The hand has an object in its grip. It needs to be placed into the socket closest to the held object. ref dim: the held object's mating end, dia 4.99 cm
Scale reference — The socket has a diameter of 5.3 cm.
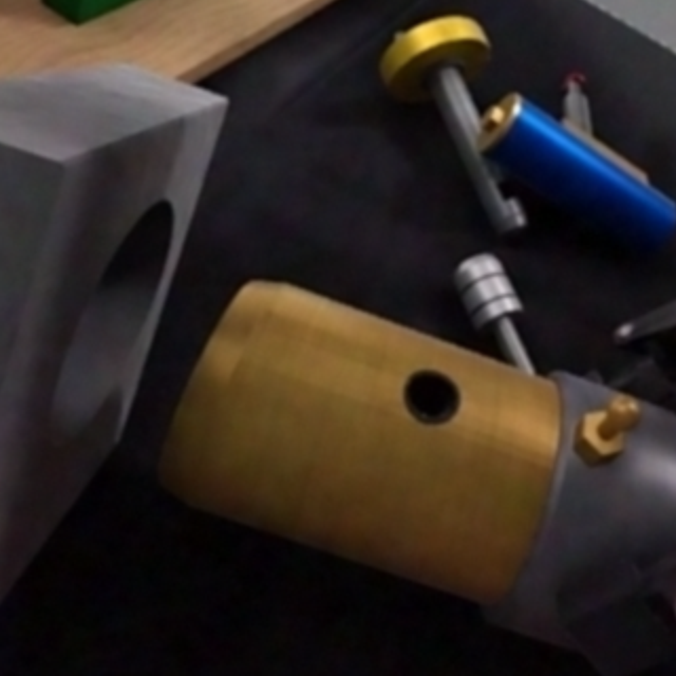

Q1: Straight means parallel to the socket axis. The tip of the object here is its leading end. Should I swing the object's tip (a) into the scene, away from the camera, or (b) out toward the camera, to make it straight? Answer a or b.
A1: b

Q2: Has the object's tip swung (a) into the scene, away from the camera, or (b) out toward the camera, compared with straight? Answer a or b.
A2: a

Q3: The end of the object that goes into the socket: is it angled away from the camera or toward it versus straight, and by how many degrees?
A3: Away from the camera, 3°

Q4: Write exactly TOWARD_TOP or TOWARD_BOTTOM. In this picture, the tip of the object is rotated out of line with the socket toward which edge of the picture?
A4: TOWARD_TOP

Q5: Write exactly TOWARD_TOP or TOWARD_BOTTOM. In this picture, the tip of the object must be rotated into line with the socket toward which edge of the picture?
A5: TOWARD_BOTTOM

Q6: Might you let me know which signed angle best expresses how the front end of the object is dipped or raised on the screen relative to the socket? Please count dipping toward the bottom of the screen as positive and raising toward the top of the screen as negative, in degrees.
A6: -3°

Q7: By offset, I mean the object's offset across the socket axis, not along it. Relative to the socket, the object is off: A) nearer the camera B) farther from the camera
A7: B

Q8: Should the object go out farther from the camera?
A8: No

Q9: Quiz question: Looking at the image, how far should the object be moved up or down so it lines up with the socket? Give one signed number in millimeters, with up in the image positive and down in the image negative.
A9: +6.7 mm

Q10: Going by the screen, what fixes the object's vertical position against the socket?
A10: Bring it higher

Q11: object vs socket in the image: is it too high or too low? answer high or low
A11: low
